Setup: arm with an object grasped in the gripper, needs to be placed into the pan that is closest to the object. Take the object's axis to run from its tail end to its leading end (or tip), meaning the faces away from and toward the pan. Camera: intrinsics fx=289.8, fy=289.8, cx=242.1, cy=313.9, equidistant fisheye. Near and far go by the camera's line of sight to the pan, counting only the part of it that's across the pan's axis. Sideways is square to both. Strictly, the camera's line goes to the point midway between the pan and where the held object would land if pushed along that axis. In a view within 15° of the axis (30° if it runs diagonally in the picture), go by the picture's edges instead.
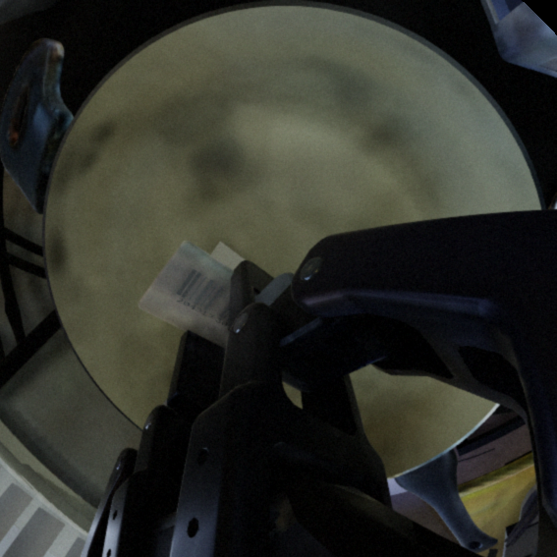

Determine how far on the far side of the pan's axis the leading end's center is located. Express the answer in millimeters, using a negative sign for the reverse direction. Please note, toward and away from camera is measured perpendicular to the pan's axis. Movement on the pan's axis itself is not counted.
-10.1
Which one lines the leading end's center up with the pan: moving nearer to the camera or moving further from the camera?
Further
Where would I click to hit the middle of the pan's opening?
(260, 329)
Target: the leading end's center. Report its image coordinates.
(242, 318)
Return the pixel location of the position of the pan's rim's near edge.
(407, 35)
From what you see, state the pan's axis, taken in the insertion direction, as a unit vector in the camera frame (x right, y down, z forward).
[0.28, -0.46, 0.85]
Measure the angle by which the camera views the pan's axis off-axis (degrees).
33
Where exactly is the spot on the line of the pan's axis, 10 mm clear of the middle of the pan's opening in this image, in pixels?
(254, 342)
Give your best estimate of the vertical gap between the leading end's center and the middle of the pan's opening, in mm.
14.1
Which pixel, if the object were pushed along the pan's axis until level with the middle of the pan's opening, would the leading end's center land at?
(251, 302)
